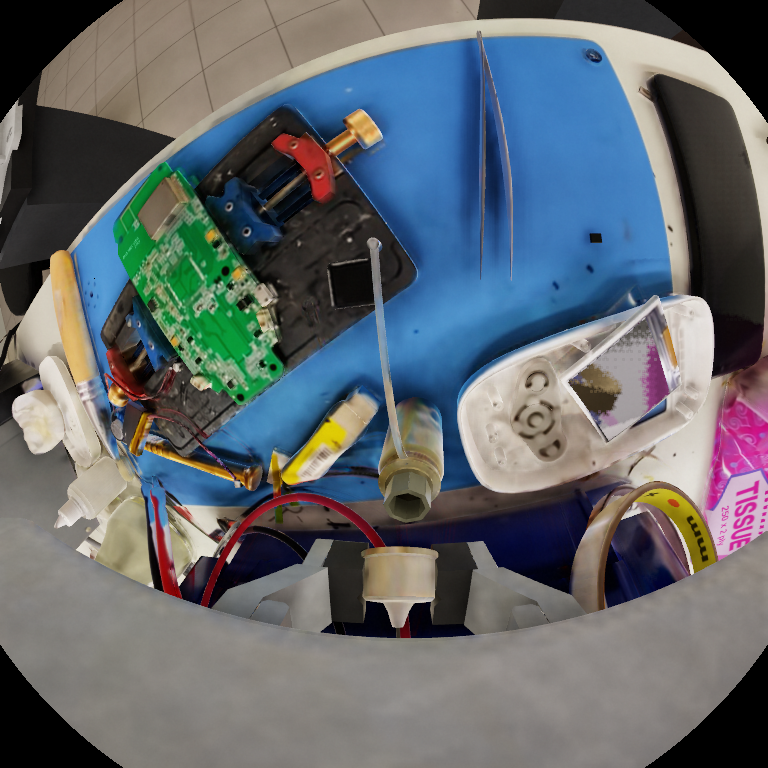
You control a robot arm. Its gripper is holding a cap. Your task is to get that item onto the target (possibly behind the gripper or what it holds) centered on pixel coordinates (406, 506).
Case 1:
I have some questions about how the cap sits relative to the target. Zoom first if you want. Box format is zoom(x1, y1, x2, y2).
zoom(290, 430, 510, 650)
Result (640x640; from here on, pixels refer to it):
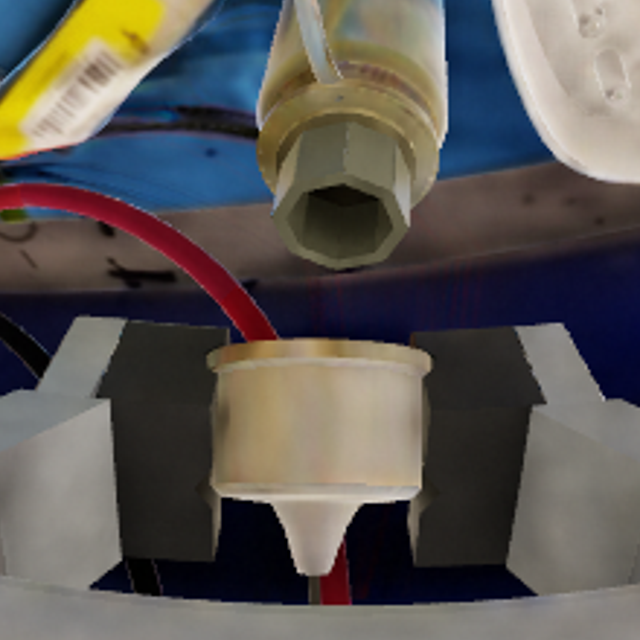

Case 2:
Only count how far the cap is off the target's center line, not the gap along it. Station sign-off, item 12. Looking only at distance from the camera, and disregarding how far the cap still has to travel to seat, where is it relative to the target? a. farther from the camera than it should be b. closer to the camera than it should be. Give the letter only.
a

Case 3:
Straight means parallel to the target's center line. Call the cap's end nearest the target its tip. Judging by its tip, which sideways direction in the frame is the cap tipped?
Left

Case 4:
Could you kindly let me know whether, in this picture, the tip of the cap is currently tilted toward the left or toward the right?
The tip is tilted toward the left.

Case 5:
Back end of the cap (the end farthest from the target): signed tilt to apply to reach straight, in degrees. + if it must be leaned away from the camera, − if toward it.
-26°

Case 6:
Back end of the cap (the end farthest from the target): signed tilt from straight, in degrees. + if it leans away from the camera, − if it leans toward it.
26°

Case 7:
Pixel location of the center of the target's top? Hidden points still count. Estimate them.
(339, 223)

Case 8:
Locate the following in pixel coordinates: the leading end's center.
(319, 362)

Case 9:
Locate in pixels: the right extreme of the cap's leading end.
(430, 362)

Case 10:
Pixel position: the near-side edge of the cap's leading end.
(328, 339)

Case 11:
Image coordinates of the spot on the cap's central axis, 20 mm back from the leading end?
(313, 581)

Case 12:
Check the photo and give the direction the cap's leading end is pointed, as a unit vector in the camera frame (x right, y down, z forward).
[0.04, -0.75, 0.67]

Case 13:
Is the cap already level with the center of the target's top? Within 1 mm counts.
no

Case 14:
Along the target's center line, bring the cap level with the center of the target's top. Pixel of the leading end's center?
(335, 236)
